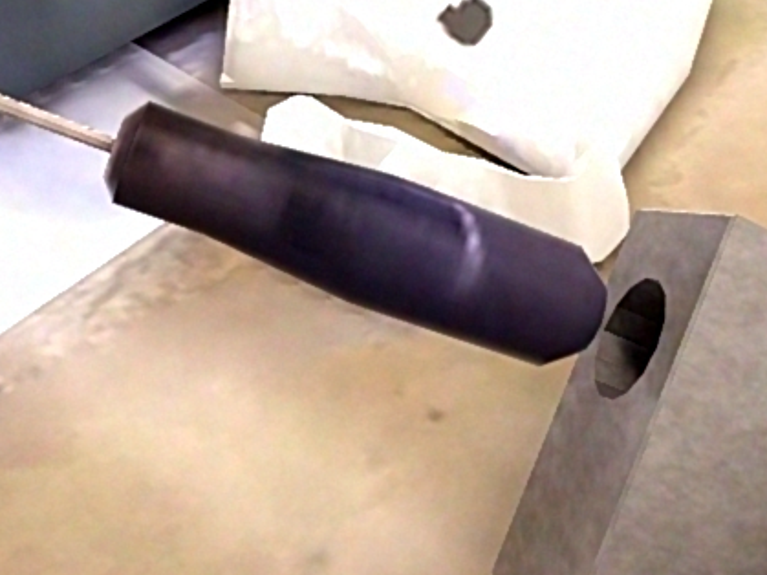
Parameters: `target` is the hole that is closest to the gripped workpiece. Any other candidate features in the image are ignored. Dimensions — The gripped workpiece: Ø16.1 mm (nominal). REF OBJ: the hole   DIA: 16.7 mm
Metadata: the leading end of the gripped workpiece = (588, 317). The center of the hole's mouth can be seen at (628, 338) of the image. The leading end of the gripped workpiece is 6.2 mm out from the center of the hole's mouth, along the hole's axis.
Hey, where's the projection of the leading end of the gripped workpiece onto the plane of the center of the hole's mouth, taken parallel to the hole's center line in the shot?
(630, 334)
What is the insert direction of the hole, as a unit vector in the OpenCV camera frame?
[0.85, 0.36, 0.39]
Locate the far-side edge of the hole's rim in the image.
(604, 327)
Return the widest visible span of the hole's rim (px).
128 px
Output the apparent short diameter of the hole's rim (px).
56 px
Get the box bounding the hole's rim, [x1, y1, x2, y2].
[594, 278, 665, 399]
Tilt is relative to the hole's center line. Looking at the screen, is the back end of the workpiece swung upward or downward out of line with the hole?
downward
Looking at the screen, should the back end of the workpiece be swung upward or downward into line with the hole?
upward
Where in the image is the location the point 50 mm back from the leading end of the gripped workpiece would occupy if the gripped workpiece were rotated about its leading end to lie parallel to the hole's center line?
(194, 152)
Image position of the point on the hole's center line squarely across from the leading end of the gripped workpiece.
(587, 320)
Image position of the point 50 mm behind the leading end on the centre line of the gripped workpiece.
(186, 172)
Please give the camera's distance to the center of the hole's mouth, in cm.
14.6 cm
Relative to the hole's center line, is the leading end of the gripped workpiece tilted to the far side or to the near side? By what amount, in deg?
Near side, 2°
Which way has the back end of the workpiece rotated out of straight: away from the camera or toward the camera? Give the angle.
Away from the camera, 2°
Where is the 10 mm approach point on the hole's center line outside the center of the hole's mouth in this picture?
(561, 309)
